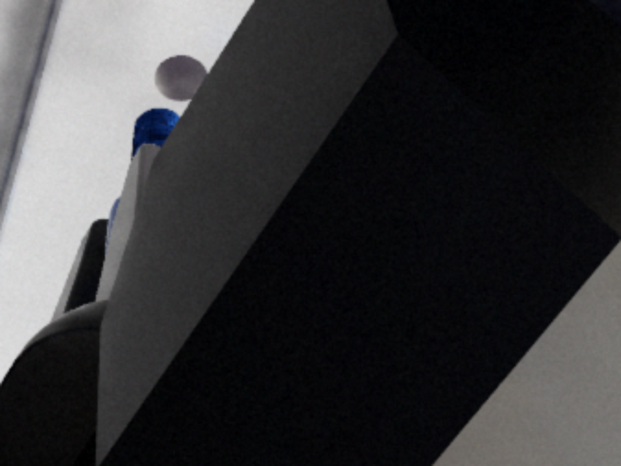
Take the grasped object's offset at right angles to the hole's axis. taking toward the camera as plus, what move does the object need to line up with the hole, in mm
-1 mm

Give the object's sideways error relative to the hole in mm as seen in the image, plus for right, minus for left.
-4 mm

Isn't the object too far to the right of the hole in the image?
No
